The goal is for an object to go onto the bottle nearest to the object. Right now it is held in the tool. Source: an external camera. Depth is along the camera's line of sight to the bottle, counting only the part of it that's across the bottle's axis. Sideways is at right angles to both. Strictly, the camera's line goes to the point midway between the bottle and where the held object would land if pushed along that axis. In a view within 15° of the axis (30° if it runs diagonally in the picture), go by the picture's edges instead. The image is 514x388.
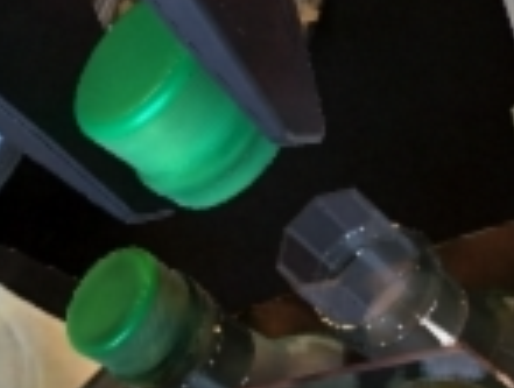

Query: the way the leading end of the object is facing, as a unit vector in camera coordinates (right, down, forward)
[0.59, 0.43, 0.69]
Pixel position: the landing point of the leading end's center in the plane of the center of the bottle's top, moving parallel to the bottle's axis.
[329, 230]
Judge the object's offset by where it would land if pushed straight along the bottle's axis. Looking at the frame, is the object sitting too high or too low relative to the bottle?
Too high
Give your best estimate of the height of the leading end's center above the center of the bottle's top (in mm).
28.5 mm
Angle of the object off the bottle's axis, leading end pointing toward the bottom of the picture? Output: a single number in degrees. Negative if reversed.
-3
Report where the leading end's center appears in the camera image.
[227, 135]
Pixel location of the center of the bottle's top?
[325, 239]
